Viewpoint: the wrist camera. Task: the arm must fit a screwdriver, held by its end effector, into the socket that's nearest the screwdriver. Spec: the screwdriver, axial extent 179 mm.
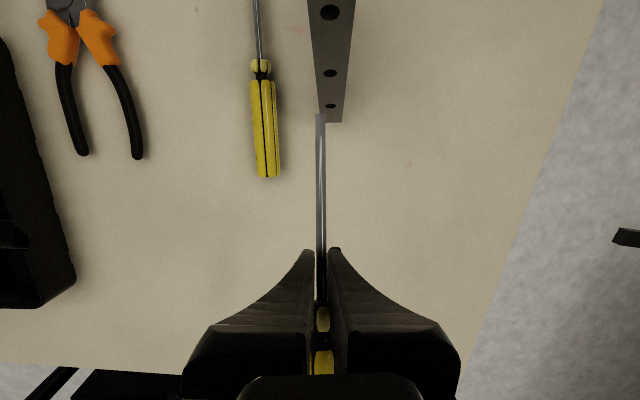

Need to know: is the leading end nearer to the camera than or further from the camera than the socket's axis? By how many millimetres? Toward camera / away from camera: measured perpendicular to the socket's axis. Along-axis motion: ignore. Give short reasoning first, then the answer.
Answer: Leading end at (320, 114), socket at (330, 73)
Gap along the axis ≈ 17.3 mm
Pushed straight in, it lands at (319, 79)
Its miss has a component of 5.8 px further from the camera
Scale that way ≈ 1.14 px/mm
Offset = 5.8 / 1.14 = 5.1 mm
=> Further, 5.1 mm
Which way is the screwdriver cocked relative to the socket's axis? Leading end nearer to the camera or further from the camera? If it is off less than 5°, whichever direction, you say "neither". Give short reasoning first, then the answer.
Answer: If it were straight, the screwdriver would be seen about 68° from end-on
It's seen about 69° from end-on
Its back end leans 69 - 68 = 1° further from the camera, so its leading end points nearer to the camera
=> neither
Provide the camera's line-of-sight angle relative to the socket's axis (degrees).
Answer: 60°
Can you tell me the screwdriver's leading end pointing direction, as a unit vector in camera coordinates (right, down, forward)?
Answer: [-0.01, -1.00, 0.04]
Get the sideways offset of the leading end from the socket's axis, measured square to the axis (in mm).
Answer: 7.2 mm
